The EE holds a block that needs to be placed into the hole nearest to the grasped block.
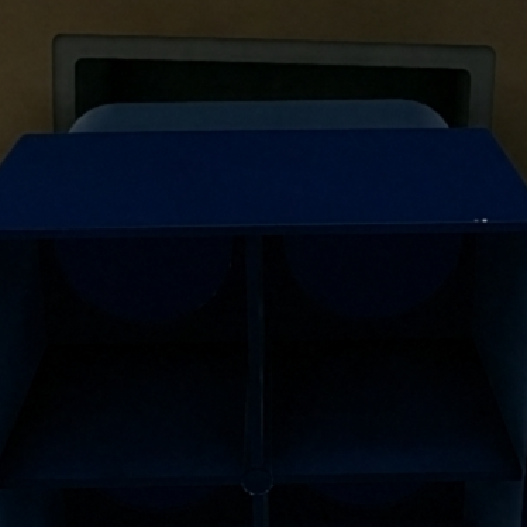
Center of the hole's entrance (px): (266, 257)
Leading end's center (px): (262, 282)
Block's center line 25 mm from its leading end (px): (261, 353)
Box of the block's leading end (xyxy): [59, 97, 456, 447]
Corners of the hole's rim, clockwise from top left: (74, 56), (471, 68), (449, 448), (79, 430)
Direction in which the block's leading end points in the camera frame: [-0.02, -0.37, 0.93]
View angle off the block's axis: 23°
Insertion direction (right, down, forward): [0.06, -0.21, 0.98]
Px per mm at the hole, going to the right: 6.0
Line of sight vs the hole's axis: 13°
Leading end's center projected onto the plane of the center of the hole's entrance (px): (265, 273)
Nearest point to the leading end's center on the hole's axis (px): (263, 266)
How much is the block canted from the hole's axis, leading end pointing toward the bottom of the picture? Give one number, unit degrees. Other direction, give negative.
-10
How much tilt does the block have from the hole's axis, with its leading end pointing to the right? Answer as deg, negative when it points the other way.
-4
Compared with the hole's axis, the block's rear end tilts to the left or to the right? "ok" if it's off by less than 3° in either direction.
Right
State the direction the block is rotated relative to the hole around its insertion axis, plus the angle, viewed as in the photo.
counterclockwise, 2°
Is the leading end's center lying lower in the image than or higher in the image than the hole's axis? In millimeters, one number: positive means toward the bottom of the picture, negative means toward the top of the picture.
3
